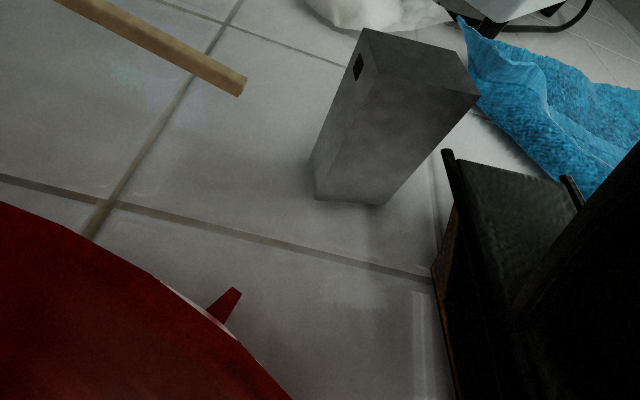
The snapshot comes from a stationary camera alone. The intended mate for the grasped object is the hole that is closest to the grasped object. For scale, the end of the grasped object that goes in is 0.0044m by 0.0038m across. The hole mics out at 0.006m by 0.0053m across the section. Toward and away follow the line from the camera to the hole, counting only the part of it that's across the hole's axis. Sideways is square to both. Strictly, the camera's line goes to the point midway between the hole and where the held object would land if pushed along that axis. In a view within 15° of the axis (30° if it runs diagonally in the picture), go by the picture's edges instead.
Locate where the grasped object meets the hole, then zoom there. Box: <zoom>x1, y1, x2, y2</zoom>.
<zoom>100, 0, 480, 380</zoom>
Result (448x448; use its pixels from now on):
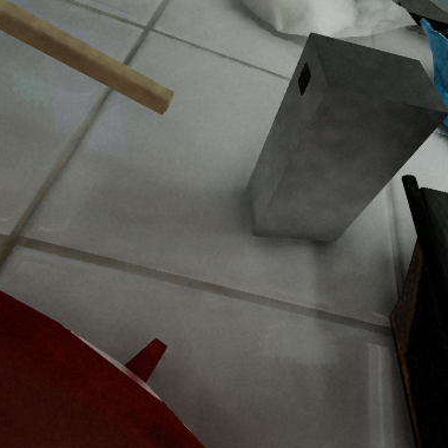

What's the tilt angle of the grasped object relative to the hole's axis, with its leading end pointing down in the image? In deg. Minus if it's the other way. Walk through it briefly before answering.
Leading end at (168, 103)
20 mm back along its center line: (63, 46)
If it were straight, that would be at (52, 83)
The difference has a component of 38.8 px up in the image
At about 6.13 px/mm, that's 38.8 / 6.13 = 6.3 mm
Its tail end leans asin(6.3 / 20) = 18° that way, so its leading end points down in the image
So: 18

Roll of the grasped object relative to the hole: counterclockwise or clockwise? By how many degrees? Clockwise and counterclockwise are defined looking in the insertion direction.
Counterclockwise, 10°

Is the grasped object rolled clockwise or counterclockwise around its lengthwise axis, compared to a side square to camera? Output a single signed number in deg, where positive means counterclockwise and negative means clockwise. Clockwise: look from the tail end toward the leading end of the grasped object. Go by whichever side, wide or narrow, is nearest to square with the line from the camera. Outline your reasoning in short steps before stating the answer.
Across its leading end, its midline runs from (165, 111) to (172, 95)
Square to the camera, that would run from (164, 113) to (172, 94)
So it's rolled about 29° clockwise
So: -29

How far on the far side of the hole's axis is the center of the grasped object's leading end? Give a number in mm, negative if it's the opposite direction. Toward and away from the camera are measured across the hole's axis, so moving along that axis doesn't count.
-5.4

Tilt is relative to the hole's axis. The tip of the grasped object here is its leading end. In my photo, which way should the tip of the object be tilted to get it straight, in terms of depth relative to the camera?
Away from the camera

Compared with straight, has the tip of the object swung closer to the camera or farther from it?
closer

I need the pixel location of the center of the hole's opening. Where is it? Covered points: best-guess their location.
(304, 78)

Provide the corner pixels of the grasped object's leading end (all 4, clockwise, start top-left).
(174, 91), (168, 107), (162, 116), (168, 100)

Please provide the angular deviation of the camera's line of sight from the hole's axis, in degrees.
69°

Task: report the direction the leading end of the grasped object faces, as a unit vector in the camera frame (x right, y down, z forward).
[0.87, 0.41, 0.28]

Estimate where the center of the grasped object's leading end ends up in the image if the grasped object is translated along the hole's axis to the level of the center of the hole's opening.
(303, 127)

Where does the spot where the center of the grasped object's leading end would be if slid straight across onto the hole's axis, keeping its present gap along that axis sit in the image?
(172, 50)
